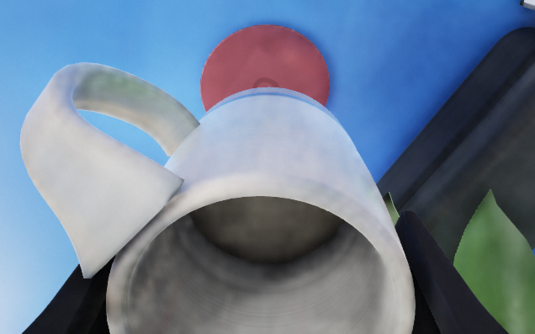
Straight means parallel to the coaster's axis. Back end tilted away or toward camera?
toward
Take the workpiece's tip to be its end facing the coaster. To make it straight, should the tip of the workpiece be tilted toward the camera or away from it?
The tip should be tilted 13.7° toward the camera.
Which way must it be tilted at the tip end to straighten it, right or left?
left
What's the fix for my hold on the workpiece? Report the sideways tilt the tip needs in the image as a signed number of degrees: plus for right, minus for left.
-2.8°
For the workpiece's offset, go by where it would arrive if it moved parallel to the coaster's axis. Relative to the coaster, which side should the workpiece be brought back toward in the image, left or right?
Right
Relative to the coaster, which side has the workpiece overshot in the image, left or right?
Left
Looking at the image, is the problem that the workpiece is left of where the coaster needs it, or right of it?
It's left of it.
